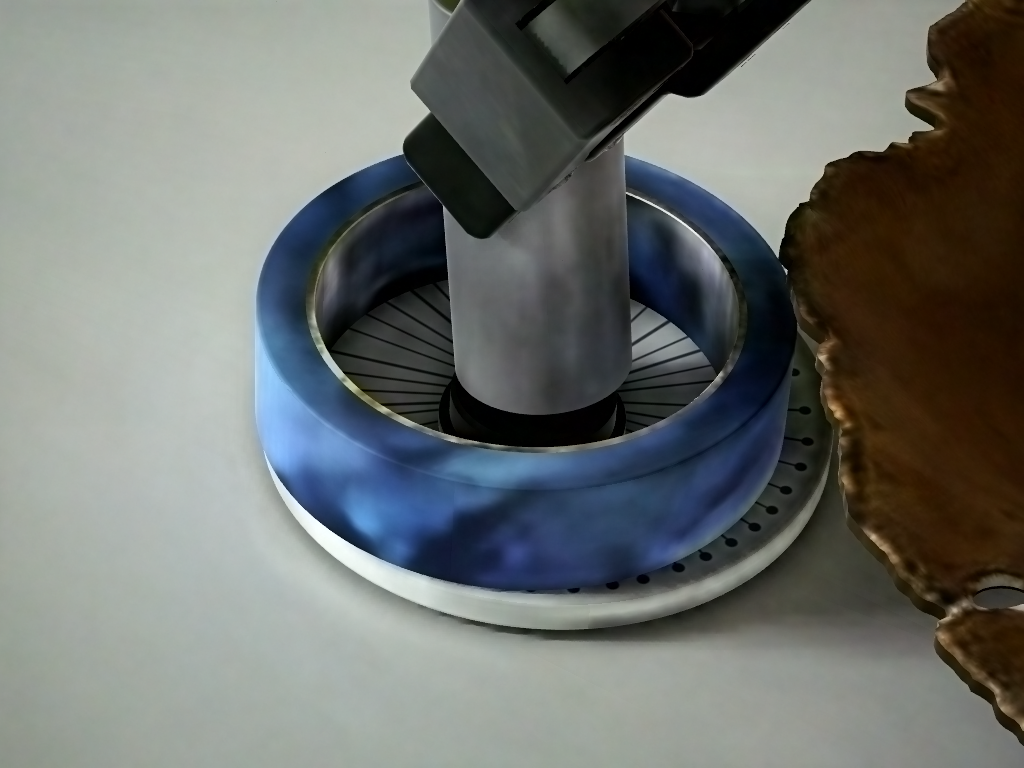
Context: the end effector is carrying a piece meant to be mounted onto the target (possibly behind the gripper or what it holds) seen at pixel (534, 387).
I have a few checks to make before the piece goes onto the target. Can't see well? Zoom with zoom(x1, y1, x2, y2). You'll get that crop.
zoom(390, 180, 740, 530)
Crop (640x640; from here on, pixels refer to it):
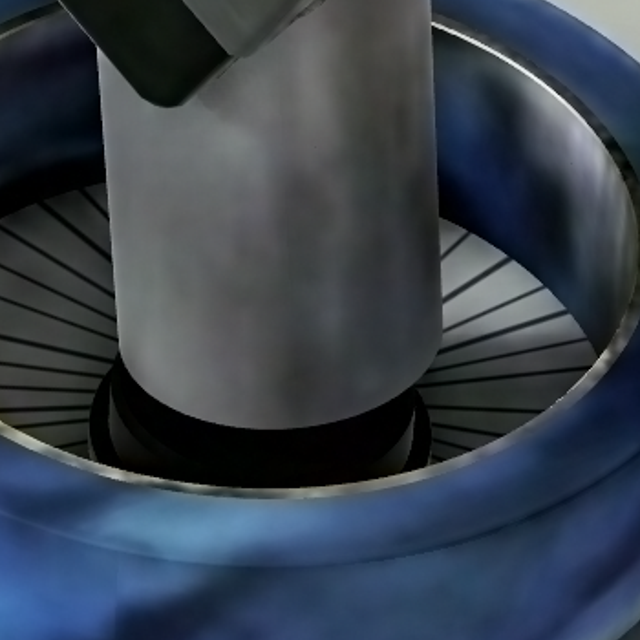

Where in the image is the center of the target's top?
[264, 378]

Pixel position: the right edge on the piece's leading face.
[443, 329]

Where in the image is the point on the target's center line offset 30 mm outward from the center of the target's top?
[280, 139]

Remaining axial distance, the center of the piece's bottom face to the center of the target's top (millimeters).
3.2 mm

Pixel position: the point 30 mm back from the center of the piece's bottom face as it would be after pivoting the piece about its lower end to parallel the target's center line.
[297, 91]

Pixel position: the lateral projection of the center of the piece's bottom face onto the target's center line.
[265, 354]

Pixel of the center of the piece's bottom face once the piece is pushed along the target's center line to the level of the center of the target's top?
[279, 355]

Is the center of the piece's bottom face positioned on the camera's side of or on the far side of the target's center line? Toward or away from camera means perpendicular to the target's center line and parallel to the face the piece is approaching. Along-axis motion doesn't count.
Far side

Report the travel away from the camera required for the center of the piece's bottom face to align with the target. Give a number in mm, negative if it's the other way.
-3.5

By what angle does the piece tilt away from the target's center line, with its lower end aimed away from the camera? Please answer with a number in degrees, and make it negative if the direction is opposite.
-4.8

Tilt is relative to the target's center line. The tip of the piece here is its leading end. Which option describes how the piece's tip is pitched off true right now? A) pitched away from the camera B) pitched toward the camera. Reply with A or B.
B

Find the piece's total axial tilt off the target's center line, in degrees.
7.6°
